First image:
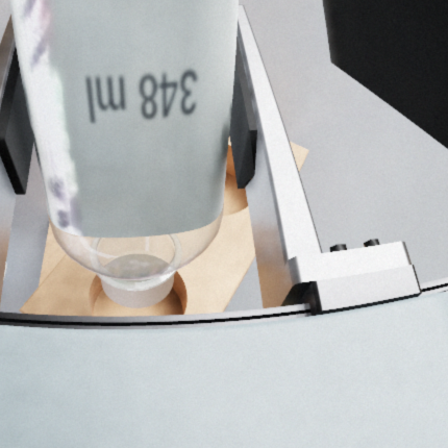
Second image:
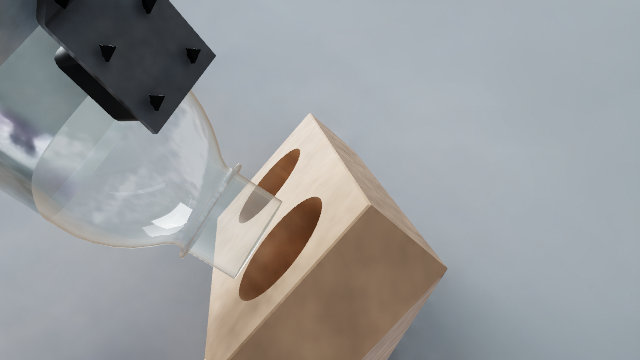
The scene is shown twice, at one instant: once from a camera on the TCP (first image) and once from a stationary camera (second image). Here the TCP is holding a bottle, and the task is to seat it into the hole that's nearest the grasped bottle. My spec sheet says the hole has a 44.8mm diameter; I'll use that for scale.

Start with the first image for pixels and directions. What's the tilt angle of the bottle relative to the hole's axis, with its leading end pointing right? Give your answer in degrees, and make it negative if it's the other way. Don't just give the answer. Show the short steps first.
Leading end at (137, 278)
50 mm back along its center line: (133, 207)
If it were straight, that would be at (136, 233)
The difference has a component of 3.1 px left
At about 2.65 px/mm, that's 3.1 / 2.65 = 1.2 mm
Its rear end leans asin(1.2 / 50) = 1° that way, so its leading end points right
Answer: 1
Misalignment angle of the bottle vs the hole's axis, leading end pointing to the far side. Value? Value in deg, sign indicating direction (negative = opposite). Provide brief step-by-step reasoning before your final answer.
If it were straight, the bottle would be seen about 20° from end-on
It's seen about 34° from end-on
Its rear end leans 34 - 20 = 14° to the far side, so its leading end points to the near side
Answer: -14
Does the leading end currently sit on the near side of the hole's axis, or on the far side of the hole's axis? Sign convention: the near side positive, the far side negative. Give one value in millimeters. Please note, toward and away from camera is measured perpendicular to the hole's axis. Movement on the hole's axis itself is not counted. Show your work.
The first image: leading end at (137, 278), hole at (137, 297)
The second image: leading end at (258, 239), hole at (279, 247)
Let g be the gap along the axis, d the offset away from the first image's camera, and s the offset to the right in the first image
s ≈ 0.0 mm
In the first image it looks 9.0 mm out along the axis: 0.3 g + 0.95 d = 9.0
In the second image it looks 7.6 mm out along the axis: 0.96 g + 0.28 d + 0.1 s = 7.6
Solving: g = 5.7 mm, d = 7.7 mm
Answer: -7.7
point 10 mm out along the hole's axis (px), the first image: (137, 290)
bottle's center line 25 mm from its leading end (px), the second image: (199, 203)
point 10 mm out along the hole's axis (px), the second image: (257, 230)
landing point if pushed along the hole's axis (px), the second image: (270, 249)
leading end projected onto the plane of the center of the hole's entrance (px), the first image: (137, 282)
